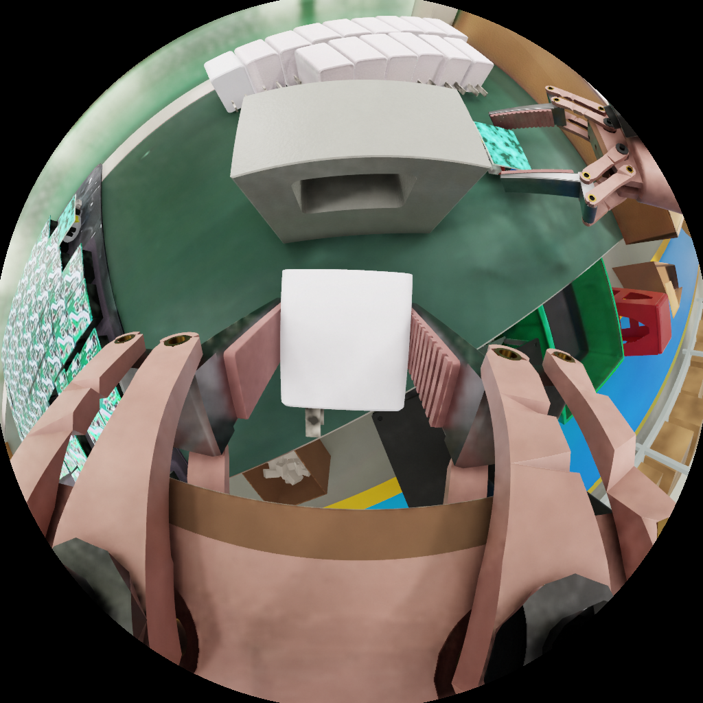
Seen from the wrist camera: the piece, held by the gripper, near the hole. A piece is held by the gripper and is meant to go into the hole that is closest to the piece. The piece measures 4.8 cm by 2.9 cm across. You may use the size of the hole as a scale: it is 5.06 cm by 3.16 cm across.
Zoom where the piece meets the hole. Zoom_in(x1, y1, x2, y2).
zoom_in(140, 160, 510, 530)
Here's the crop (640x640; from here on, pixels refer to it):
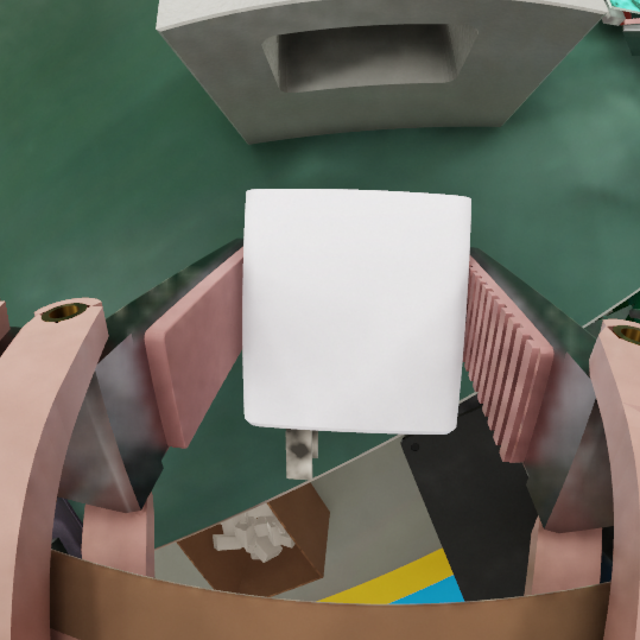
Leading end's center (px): (359, 200)
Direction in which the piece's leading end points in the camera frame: [0.04, -0.99, -0.15]
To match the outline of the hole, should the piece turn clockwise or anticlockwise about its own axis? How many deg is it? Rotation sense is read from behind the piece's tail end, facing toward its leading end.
1.5° clockwise
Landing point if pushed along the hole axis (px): (345, 60)
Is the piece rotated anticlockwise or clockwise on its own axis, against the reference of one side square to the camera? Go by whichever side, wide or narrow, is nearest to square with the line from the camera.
Anticlockwise
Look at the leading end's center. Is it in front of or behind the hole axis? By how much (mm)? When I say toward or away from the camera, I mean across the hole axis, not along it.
0.7 mm in front
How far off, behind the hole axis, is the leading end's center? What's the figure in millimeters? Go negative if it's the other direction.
-0.7
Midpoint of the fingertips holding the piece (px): (355, 279)
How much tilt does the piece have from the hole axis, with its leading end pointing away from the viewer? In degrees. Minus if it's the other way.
-2.5
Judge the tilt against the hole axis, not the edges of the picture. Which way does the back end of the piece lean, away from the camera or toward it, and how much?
Away from the camera, 2.5 degrees.
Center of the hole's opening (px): (370, 59)
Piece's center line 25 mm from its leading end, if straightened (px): (369, 306)
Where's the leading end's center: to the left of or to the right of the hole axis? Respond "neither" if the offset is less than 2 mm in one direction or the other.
Left
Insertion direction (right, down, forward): [-0.09, -0.99, -0.10]
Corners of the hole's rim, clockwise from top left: (258, 38), (482, 25), (454, 82), (281, 94)
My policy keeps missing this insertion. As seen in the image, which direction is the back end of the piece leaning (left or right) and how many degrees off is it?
Left, 7.6 degrees
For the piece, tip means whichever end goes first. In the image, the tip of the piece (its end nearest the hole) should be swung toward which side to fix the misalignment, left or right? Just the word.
left
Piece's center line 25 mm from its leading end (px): (355, 306)
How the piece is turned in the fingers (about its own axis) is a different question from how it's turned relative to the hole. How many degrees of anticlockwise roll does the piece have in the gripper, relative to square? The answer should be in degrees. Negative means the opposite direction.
0.9
